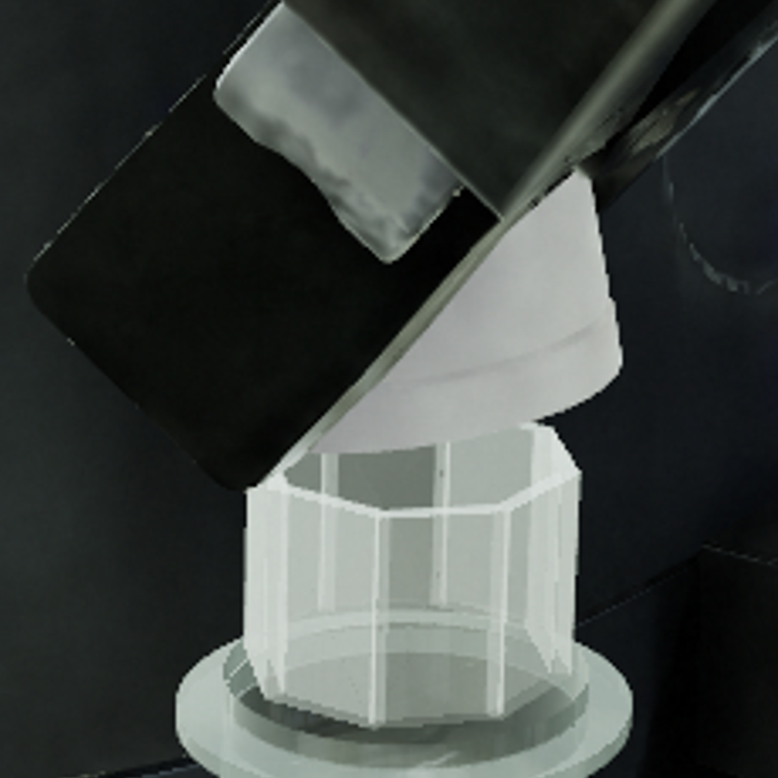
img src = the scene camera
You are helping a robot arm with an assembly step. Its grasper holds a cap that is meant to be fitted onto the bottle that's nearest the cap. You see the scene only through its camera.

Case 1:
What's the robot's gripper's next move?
Tilt the cap's upper end 10 deg right and 5 deg closer to the camera, pivoting on its bottom. Then guide it straight on.
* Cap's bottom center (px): (420, 390)
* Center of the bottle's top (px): (414, 457)
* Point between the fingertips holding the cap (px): (271, 307)
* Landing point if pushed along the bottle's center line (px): (418, 458)
